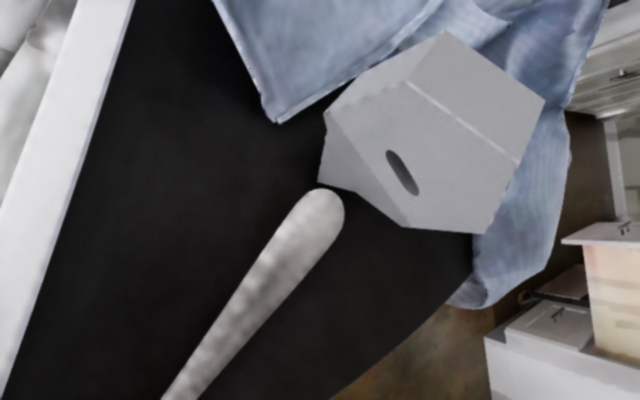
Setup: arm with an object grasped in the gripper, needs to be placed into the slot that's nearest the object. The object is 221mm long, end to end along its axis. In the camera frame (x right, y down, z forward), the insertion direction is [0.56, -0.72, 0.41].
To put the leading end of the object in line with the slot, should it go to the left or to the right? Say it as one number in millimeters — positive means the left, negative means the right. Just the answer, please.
-14.7
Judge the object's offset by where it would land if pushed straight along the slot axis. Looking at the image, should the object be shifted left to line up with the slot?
No
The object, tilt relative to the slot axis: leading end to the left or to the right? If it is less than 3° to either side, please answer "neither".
neither
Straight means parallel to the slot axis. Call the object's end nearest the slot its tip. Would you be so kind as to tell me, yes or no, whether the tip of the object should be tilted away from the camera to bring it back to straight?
Yes
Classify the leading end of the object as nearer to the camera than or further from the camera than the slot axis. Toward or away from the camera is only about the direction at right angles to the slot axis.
further
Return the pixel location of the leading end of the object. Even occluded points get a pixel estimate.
[337, 195]
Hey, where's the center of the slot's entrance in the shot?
[402, 174]
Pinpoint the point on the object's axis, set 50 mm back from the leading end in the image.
[247, 312]
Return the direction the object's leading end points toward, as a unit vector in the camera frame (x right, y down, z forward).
[0.59, -0.75, 0.29]
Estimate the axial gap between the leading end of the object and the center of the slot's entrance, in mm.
15.7 mm
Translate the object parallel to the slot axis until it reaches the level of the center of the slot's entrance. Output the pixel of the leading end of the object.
[358, 167]
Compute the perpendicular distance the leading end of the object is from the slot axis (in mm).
18.9 mm
